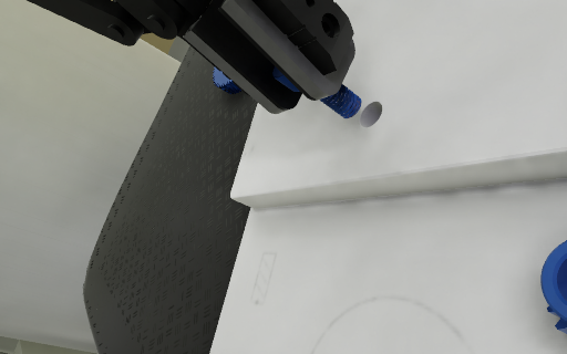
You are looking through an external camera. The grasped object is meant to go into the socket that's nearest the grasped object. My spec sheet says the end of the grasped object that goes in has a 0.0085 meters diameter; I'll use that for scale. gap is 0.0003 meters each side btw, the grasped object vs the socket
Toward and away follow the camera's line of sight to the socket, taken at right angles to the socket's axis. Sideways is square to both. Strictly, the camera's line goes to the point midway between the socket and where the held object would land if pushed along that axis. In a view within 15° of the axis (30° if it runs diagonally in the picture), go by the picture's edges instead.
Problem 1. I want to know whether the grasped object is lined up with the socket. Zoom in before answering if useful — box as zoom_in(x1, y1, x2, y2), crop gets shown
zoom_in(300, 70, 420, 190)
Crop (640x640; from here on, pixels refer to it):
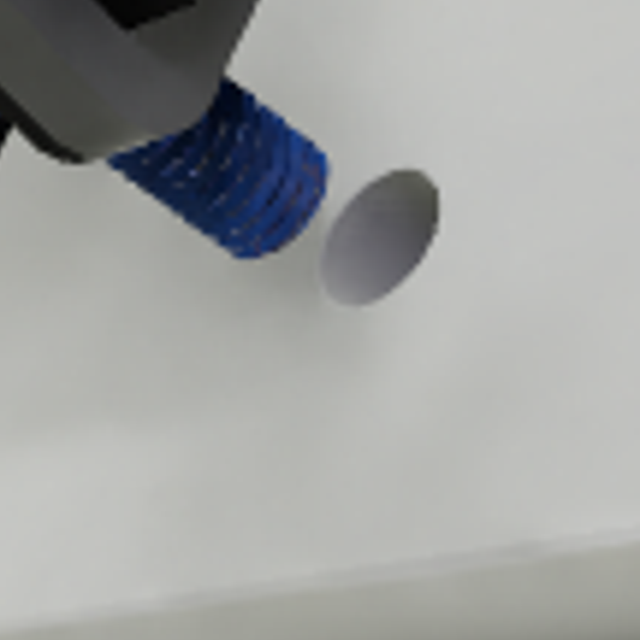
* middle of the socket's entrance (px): (376, 237)
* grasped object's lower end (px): (279, 204)
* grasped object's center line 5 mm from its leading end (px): (221, 162)
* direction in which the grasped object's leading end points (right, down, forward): [0.76, 0.42, 0.50]
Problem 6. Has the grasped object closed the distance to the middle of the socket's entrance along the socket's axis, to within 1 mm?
no
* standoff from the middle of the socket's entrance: 4.3 mm
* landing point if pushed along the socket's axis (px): (327, 237)
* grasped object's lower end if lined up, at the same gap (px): (328, 203)
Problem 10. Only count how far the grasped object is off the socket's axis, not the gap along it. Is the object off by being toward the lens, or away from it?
Away from the lens, 4.0 mm.
